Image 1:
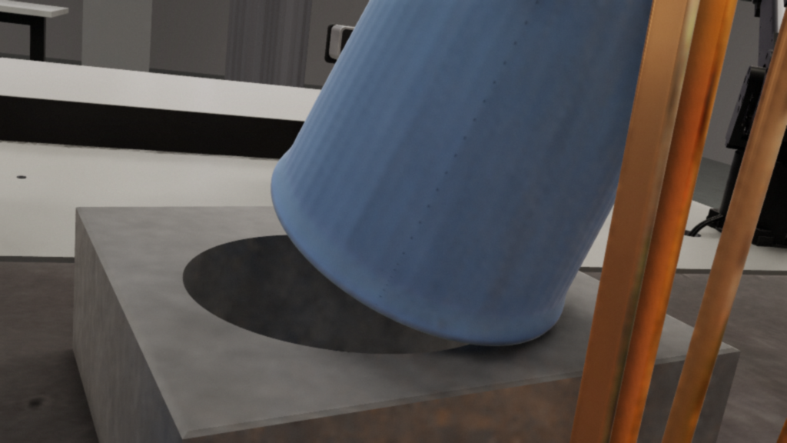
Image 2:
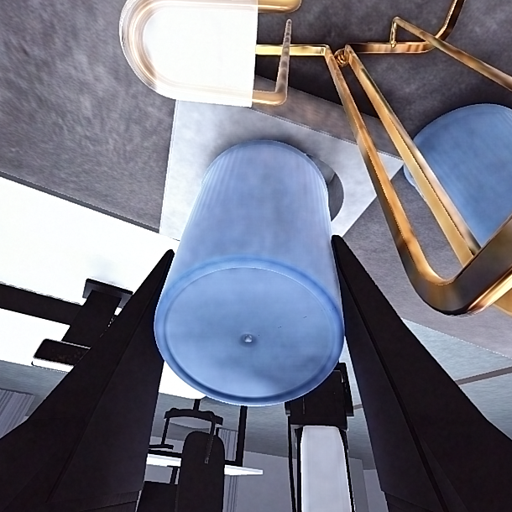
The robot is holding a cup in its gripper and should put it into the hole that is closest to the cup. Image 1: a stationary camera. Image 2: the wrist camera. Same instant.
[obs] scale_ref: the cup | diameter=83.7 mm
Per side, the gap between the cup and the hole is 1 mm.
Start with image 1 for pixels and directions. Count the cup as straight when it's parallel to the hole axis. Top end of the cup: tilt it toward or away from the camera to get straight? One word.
away
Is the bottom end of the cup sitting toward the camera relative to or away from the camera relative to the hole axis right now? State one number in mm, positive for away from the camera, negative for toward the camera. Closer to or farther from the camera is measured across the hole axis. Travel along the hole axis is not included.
+2.2
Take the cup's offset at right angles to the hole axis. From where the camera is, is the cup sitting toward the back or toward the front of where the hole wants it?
back
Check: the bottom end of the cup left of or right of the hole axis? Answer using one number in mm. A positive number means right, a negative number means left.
+17.4
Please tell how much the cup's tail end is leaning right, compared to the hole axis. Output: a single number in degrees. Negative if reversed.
+16
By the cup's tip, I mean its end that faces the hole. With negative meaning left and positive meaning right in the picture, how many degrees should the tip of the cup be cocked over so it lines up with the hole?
16°
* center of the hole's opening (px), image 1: (348, 282)
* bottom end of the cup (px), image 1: (421, 231)
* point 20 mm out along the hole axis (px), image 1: (357, 210)
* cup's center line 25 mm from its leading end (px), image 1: (462, 153)
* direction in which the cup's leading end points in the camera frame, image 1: [-0.39, 0.78, 0.49]
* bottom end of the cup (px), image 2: (262, 204)
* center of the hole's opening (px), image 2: (282, 200)
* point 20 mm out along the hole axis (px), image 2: (282, 221)
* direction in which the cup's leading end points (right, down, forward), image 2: [0.04, -0.32, 0.95]
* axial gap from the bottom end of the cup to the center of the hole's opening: 16.3 mm
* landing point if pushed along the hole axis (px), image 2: (264, 187)
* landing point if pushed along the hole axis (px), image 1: (413, 288)
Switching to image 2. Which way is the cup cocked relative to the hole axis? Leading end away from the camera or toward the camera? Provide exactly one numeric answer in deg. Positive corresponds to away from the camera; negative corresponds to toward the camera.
+23
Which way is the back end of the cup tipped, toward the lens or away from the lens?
Toward the lens
